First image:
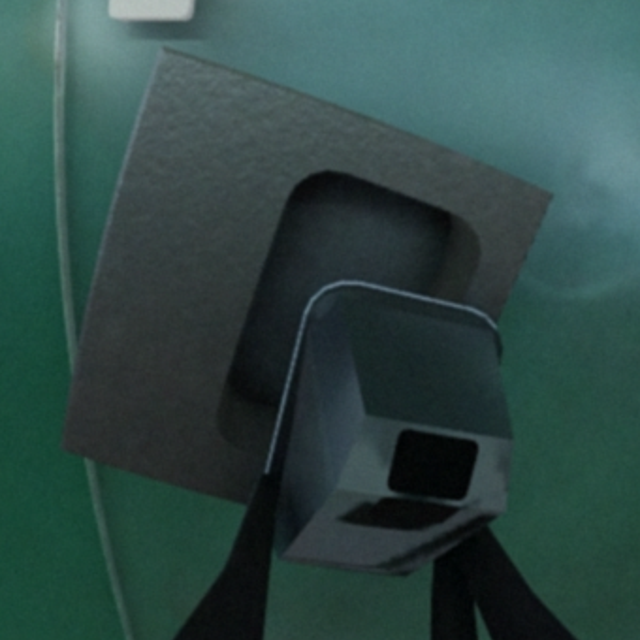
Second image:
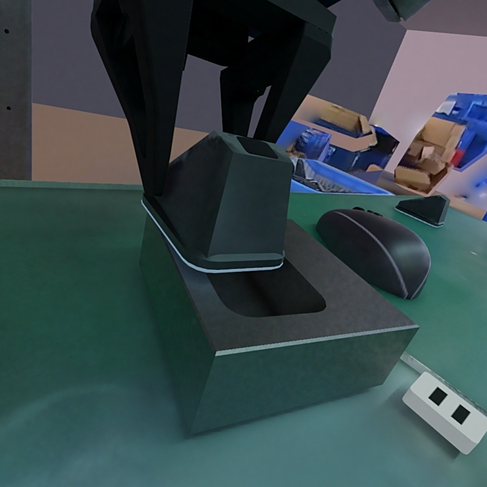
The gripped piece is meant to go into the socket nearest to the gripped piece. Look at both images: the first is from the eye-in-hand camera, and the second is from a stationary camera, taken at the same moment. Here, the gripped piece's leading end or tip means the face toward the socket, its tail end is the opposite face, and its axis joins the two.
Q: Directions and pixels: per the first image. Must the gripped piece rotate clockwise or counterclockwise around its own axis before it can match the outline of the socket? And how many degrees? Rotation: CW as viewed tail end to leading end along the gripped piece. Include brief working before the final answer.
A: Across its leading end, its midline runs from (279, 412) to (458, 445)
Matched to the socket, that would run from (281, 404) to (455, 452)
So it's rolled about 6° counterclockwise
Answer: clockwise, 6°
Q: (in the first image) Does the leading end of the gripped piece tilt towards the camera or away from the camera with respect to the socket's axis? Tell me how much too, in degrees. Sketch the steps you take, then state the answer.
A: If it were straight, the gripped piece would be seen about 32° from end-on
It's seen about 33° from end-on
Its tail end leans 33 - 32 = 1° away from the camera, so its leading end points towards the camera
Answer: towards, 1°
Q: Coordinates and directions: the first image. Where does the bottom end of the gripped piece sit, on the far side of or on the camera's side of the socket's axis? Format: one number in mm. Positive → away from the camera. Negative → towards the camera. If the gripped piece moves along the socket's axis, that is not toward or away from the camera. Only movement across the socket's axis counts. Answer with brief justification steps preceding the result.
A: The first image: leading end at (372, 430), socket at (343, 340)
The second image: leading end at (206, 231), socket at (246, 260)
Let g be the gap along the axis, d the offset away from the first image's camera, and s the offset to the right in the first image
s ≈ 1.8 mm
In the first image it looks 22.1 mm out along the axis: 0.39 g + 0.92 d - 0.01 s = 22.1
In the second image it looks 6.8 mm out along the axis: 0.89 g + 0.18 d - 0.42 s = 6.8
Solving: g = 4.0 mm, d = 22.4 mm
Answer: 22.4
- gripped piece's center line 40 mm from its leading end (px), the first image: (395, 545)
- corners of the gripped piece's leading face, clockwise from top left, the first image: (315, 270), (508, 315), (415, 549), (253, 525)
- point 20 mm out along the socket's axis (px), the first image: (351, 379)
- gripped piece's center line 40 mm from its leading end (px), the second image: (228, 141)
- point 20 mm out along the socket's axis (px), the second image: (260, 218)
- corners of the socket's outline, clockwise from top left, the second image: (175, 220), (255, 226), (336, 310), (231, 319)
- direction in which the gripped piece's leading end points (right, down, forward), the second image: [-0.26, 0.88, 0.39]
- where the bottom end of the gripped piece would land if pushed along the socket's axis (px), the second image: (204, 238)
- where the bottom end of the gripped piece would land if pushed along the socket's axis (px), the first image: (370, 422)
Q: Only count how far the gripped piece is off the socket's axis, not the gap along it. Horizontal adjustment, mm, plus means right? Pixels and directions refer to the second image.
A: 20.5 mm
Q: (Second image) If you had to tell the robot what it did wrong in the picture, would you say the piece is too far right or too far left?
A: I'd say it's too far left.
